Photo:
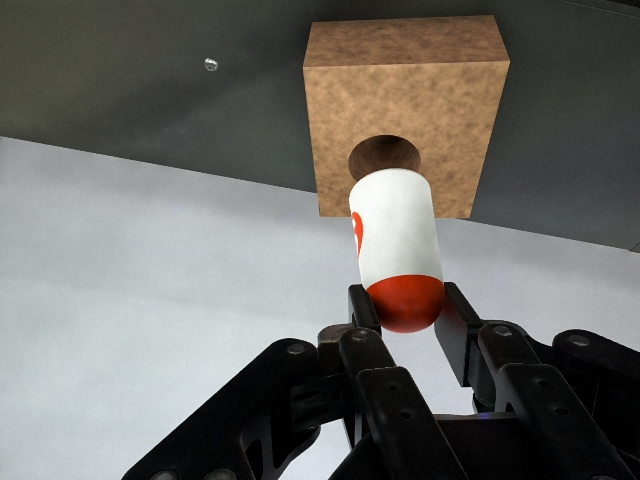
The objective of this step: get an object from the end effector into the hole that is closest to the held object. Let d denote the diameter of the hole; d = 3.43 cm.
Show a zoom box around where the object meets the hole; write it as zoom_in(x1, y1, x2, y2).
zoom_in(210, 80, 570, 440)
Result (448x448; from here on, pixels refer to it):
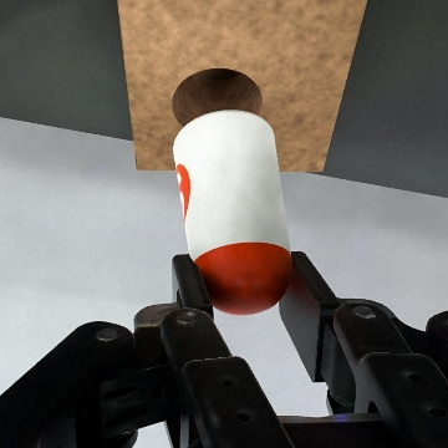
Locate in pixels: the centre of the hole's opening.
(216, 105)
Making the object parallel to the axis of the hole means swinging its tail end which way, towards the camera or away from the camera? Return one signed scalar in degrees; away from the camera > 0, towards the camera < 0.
-9.1
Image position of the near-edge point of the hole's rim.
(215, 68)
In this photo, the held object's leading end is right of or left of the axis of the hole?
right
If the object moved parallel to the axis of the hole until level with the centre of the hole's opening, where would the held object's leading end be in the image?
(221, 85)
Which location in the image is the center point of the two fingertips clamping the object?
(236, 281)
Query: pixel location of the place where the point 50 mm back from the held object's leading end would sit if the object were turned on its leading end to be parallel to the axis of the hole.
(224, 263)
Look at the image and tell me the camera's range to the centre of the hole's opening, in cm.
21.8 cm
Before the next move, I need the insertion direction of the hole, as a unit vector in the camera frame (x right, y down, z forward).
[0.09, -0.77, 0.64]
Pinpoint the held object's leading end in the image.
(222, 138)
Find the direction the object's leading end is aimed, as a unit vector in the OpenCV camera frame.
[-0.04, -0.85, 0.52]
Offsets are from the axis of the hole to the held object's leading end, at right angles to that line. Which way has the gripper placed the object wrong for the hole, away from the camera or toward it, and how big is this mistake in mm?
Toward the camera, 9.5 mm.
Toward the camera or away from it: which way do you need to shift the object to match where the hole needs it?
Away
